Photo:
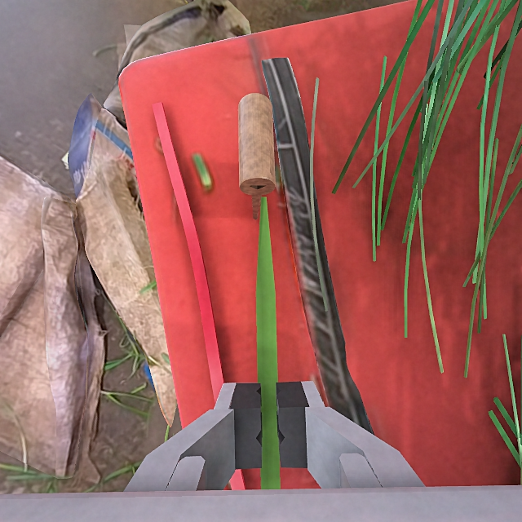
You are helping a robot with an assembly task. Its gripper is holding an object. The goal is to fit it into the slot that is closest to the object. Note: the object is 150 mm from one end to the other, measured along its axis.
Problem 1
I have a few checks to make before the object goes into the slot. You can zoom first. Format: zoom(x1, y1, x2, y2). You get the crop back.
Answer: zoom(220, 140, 340, 260)
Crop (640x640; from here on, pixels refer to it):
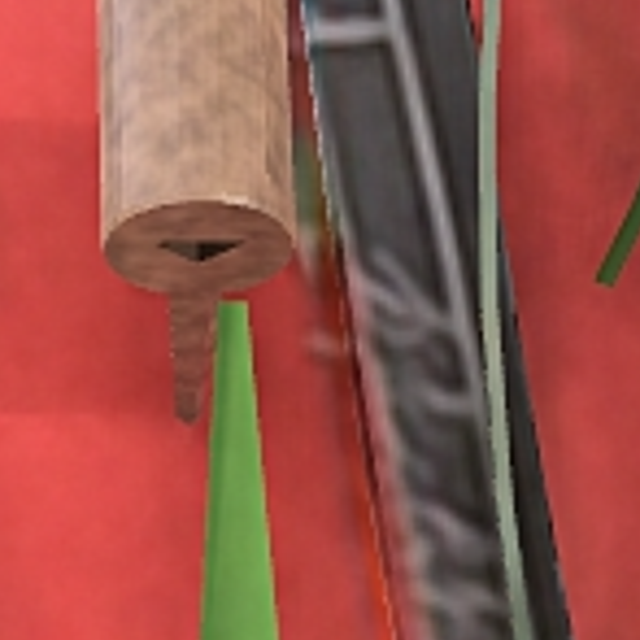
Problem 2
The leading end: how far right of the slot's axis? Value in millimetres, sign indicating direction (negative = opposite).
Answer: 2
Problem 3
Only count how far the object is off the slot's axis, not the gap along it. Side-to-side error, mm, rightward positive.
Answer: 2 mm
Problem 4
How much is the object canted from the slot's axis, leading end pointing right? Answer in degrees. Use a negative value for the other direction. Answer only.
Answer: 0
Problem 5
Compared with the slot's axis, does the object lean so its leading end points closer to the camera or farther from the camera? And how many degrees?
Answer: Closer, 5°
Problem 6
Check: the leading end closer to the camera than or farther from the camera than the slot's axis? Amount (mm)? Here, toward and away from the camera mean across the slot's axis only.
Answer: Closer, 4 mm
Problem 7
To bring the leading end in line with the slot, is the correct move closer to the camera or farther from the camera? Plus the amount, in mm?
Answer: Farther, 4 mm
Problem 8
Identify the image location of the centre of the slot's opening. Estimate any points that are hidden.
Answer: (198, 252)
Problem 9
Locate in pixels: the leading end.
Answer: (231, 303)
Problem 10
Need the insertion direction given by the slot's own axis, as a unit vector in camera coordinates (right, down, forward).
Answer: [-0.03, -0.99, 0.13]
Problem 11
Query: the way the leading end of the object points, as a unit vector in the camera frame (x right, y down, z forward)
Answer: [-0.03, -1.00, 0.04]
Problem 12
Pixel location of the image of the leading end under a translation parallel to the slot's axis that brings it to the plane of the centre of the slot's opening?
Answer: (229, 225)
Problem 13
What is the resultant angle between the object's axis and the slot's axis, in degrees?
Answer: 5°
